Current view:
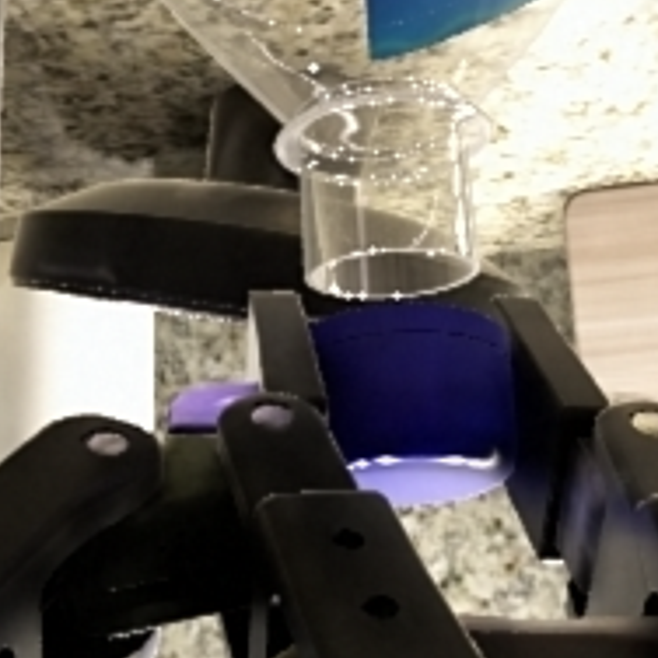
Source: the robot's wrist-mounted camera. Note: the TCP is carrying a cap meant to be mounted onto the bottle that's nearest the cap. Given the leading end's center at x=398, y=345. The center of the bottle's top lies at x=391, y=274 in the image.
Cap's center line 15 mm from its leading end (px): x=405, y=447
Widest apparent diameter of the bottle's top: 177 px
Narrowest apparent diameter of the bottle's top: 50 px
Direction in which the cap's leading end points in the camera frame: [0.02, -0.90, 0.44]
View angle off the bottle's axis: 73 degrees
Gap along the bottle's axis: 11.1 mm
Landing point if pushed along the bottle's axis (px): x=392, y=270
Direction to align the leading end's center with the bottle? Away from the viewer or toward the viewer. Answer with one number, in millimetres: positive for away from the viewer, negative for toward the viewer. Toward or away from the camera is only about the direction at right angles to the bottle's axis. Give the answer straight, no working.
+1.7
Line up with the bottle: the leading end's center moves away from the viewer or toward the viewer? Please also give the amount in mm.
Away, 1.7 mm
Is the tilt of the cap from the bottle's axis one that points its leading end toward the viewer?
No
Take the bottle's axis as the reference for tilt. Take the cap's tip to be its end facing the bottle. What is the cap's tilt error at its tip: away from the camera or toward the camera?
The tip is off by 9° away from the camera.
